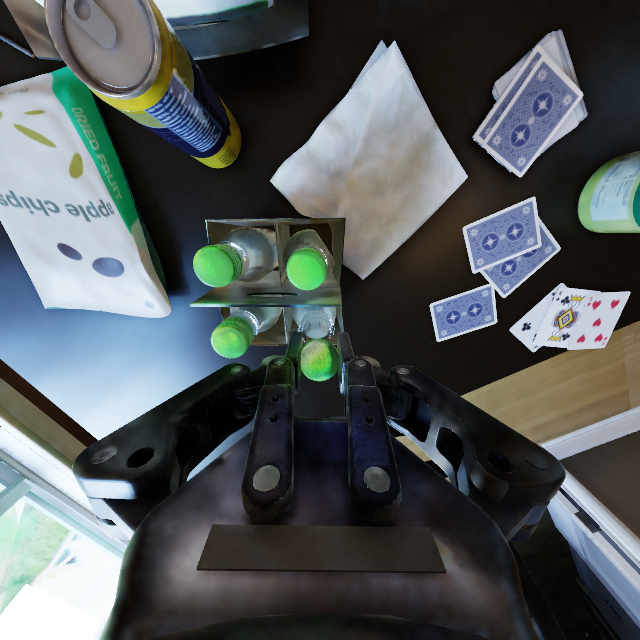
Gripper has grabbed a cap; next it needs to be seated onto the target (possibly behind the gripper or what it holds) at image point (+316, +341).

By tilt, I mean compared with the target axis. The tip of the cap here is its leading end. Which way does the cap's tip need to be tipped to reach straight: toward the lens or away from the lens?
Toward the lens, by 23°.

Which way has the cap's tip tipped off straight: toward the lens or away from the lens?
Away from the lens, by 23°.

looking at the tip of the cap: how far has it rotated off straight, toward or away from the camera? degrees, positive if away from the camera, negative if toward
+23°

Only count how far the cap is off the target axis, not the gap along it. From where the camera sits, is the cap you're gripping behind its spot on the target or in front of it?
Behind
